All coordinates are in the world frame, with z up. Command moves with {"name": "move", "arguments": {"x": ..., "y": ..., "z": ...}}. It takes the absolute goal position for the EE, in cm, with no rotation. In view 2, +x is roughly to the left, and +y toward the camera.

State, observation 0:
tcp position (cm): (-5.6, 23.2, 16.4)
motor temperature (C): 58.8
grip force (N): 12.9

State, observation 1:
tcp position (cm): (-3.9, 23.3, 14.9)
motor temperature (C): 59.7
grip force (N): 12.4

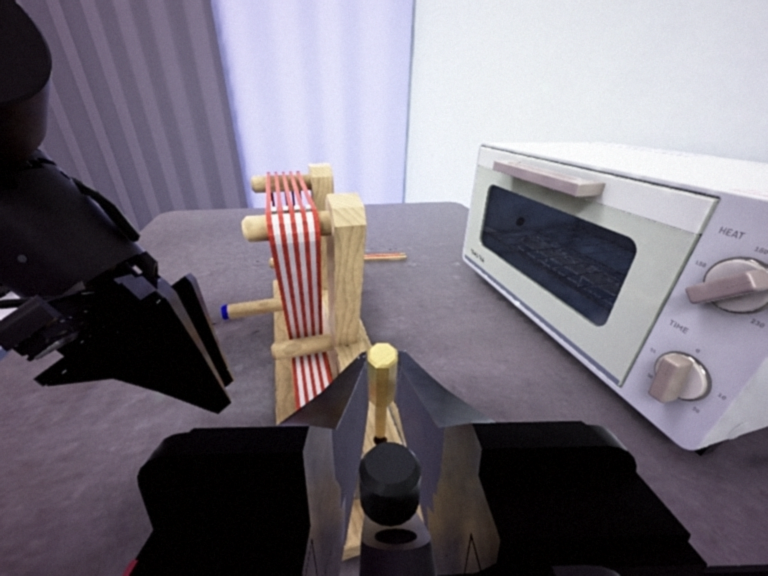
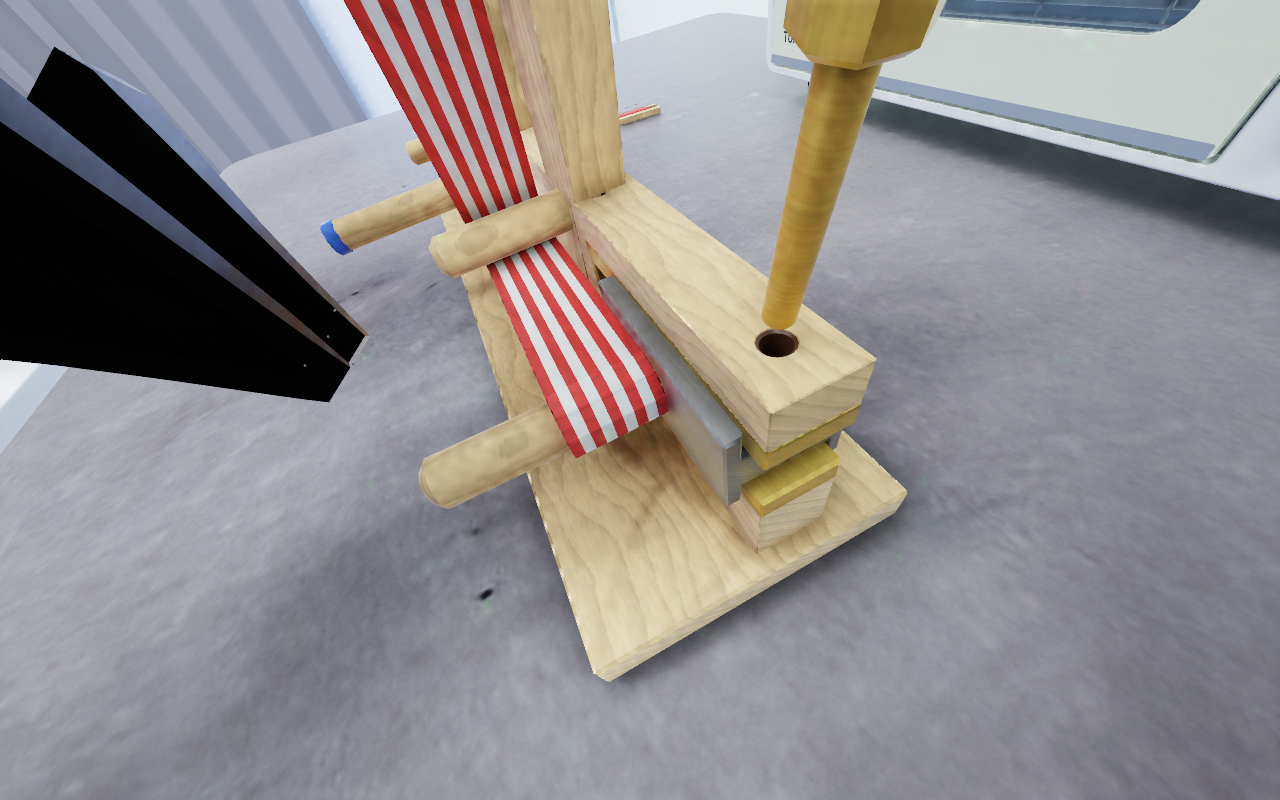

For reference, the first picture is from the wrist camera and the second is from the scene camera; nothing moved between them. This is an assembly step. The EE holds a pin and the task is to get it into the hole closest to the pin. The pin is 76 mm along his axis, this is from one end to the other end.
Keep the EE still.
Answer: {"name": "move", "arguments": {"x": -3.9, "y": 23.3, "z": 14.9}}
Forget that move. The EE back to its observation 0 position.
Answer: {"name": "move", "arguments": {"x": -5.6, "y": 23.2, "z": 16.4}}
